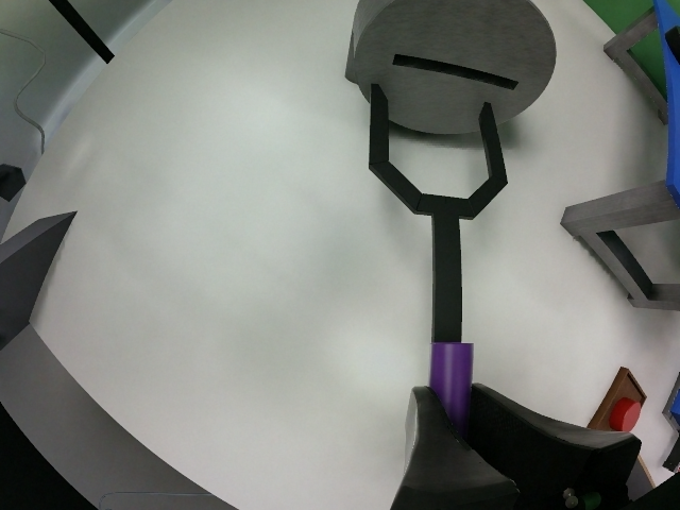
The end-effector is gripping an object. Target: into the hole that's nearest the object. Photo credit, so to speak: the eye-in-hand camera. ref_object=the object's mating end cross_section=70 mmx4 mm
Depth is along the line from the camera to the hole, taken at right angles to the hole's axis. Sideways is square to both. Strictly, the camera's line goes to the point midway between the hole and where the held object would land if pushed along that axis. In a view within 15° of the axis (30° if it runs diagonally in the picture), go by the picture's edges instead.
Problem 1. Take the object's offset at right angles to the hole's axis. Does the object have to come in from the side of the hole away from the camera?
Yes
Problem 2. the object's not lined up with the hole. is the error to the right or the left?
to the left
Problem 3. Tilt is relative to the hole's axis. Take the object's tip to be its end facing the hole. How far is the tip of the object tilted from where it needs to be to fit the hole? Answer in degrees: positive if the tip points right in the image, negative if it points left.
+3°
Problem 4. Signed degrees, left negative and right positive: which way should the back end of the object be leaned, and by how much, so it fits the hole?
+3°
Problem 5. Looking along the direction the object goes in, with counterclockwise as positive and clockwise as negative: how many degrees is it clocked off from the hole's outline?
3°
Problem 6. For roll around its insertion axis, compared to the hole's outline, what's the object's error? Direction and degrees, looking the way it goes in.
Counterclockwise 3°
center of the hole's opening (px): (460, 71)
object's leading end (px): (433, 93)
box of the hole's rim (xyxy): [392, 53, 519, 90]
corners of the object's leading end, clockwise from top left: (371, 83), (490, 102), (487, 107), (370, 88)
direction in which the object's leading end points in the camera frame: [0.07, -0.96, 0.27]
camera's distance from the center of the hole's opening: 18.1 cm
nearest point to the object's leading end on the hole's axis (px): (461, 75)
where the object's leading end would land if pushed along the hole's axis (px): (432, 89)
